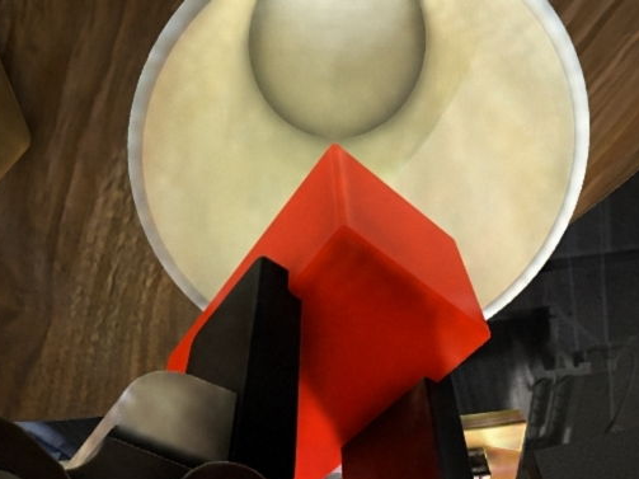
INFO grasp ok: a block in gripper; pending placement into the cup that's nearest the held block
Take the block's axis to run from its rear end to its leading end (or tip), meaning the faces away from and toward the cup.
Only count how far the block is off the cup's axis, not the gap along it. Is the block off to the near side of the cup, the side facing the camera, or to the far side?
far

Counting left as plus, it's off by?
12.5 mm
